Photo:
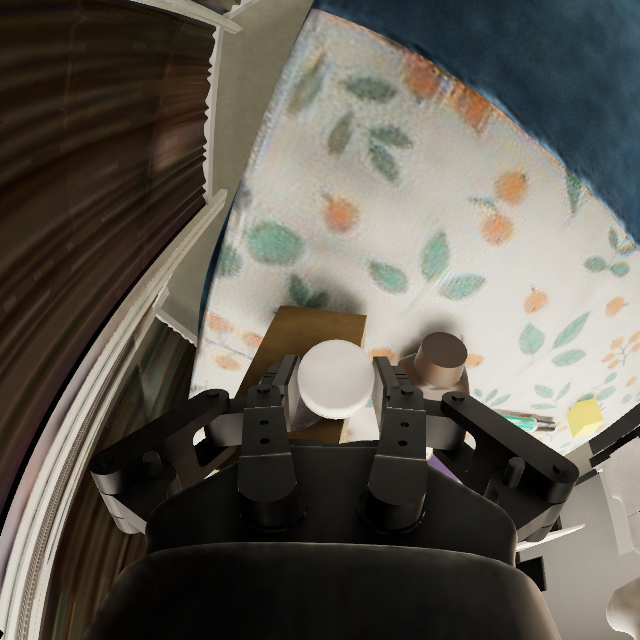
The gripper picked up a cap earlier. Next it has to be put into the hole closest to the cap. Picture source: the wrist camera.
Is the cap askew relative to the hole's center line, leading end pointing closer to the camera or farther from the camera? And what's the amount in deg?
Farther, 20°
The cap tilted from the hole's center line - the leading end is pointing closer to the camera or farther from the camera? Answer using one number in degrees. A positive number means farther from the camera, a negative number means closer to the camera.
20
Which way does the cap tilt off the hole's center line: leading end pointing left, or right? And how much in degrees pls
Right, 2°
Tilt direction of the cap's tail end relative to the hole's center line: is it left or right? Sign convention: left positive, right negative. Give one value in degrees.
2
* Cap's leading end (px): (336, 382)
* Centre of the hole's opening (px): (290, 395)
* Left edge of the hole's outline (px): (253, 398)
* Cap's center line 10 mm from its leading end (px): (336, 377)
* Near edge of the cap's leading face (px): (341, 419)
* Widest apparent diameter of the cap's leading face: 74 px
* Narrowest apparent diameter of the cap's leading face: 71 px
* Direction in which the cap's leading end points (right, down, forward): [0.05, 0.45, 0.89]
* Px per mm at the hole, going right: 1.9
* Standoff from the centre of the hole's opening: 9.4 mm
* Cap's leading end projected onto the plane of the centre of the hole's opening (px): (336, 393)
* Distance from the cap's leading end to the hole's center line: 23.9 mm
